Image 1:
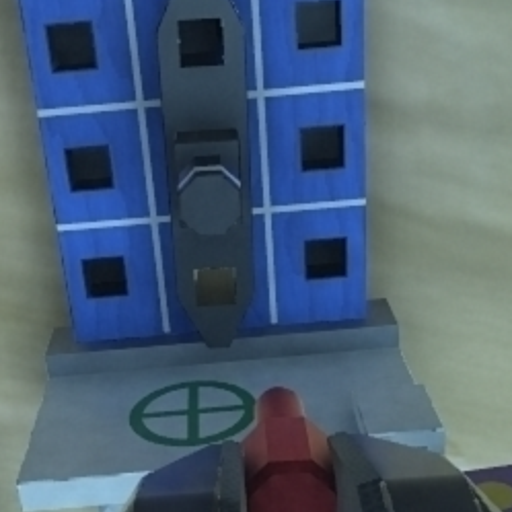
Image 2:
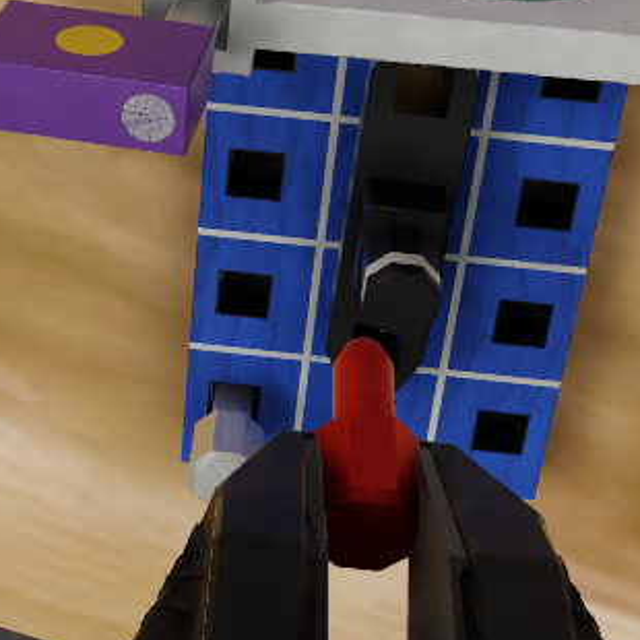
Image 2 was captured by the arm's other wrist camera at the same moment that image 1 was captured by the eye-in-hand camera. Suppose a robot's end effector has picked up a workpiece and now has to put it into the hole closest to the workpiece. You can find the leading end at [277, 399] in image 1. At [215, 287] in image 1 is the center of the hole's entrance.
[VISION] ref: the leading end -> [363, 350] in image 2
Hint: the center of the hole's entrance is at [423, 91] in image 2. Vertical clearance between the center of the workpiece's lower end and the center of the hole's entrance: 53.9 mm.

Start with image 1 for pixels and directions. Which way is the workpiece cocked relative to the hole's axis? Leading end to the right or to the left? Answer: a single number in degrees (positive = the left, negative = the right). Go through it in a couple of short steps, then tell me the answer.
Leading end at [277, 399]
20 mm back along its center line: [287, 476]
If it were straight, that would be at [291, 486]
The difference has a component of 2.8 px to the left
At about 8.87 px/mm, that's 2.8 / 8.87 = 0.3 mm
Its tail end leans asin(0.3 / 20) = 1° that way, so its leading end points to the right
=> -1
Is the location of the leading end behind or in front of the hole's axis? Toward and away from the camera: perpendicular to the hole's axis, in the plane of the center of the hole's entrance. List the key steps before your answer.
Image 1: leading end at [277, 399], hole at [215, 287]
Image 2: leading end at [363, 350], hole at [423, 91]
Let g be the gap along the axis, d the offset away from image 1's camera, and s the offset to the right in image 1
s ≈ 7.8 mm
In image 1 it looks 15.4 mm out along the axis: 0.38 g + 0.92 d - 0.06 s = 15.4
In image 2 it looks 27.6 mm out along the axis: 0.45 g - 0.88 d - 0.15 s = 27.6
Solving: g = 54.0 mm, d = -5.1 mm
=> In front
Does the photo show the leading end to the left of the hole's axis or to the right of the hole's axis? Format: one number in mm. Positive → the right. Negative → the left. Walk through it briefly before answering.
Leading end at [277, 399], hole at [215, 287]
Gap along the axis ≈ 53.9 mm
Pushed straight in, it lands at [254, 258]
Its miss has a component of 41.7 px to the right
Scale that way ≈ 5.35 px/mm
Offset = 41.7 / 5.35 = 7.8 mm
=> 7.8
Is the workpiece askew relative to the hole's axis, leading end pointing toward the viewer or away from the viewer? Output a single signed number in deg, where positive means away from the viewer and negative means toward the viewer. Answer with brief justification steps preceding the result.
If it were straight, the workpiece would be seen about 30° from end-on
It's seen about 26° from end-on
Its tail end leans 30 - 26 = 4° toward the viewer, so its leading end points away from the viewer
=> 4
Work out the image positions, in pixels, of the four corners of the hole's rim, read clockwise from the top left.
[193, 269], [234, 266], [236, 304], [196, 306]
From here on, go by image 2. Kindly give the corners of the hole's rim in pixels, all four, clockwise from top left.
[400, 63], [456, 70], [446, 119], [391, 112]
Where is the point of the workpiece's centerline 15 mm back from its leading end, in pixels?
[364, 447]
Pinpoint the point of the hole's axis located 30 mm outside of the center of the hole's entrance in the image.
[431, 204]
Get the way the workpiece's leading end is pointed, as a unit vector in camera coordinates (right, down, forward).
[0.06, -0.54, 0.84]
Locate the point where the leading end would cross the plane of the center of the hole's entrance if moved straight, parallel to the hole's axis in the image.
[363, 118]
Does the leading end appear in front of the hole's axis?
No
